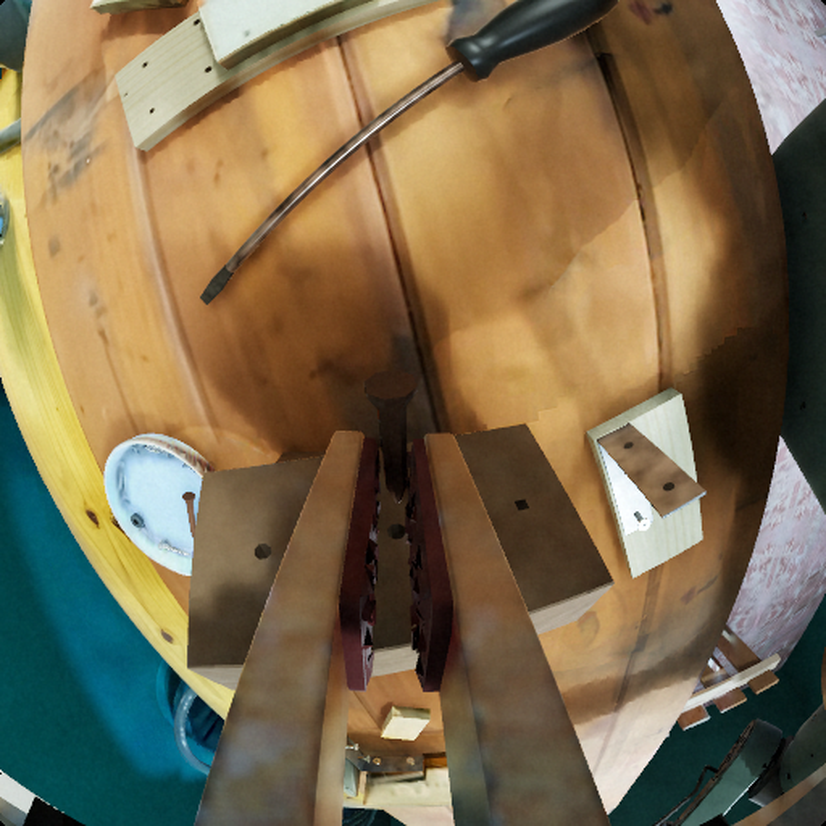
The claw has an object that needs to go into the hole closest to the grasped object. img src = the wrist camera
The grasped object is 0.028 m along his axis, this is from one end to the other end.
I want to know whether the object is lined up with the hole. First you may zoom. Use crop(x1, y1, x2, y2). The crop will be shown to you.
crop(250, 340, 600, 690)
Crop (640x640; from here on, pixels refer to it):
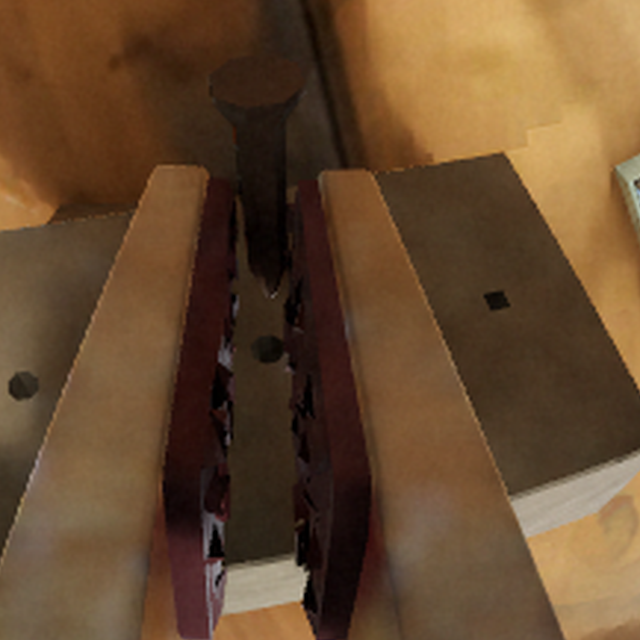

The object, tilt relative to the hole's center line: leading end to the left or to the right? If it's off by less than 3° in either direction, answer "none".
none

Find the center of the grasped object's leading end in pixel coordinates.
[269, 294]

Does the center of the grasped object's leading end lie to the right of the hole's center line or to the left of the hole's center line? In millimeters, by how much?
0.5 mm right

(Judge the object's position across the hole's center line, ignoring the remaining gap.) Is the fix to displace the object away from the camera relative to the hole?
Yes

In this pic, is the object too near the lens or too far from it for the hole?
Too near

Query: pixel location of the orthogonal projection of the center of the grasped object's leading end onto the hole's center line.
[262, 223]

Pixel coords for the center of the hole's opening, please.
[267, 349]

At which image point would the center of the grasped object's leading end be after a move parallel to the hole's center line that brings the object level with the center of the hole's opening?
[274, 410]

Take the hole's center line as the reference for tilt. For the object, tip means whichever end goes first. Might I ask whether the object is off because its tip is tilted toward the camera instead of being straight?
Yes

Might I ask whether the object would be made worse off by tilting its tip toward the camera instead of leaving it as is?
Yes

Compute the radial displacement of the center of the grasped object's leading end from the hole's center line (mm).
10.3
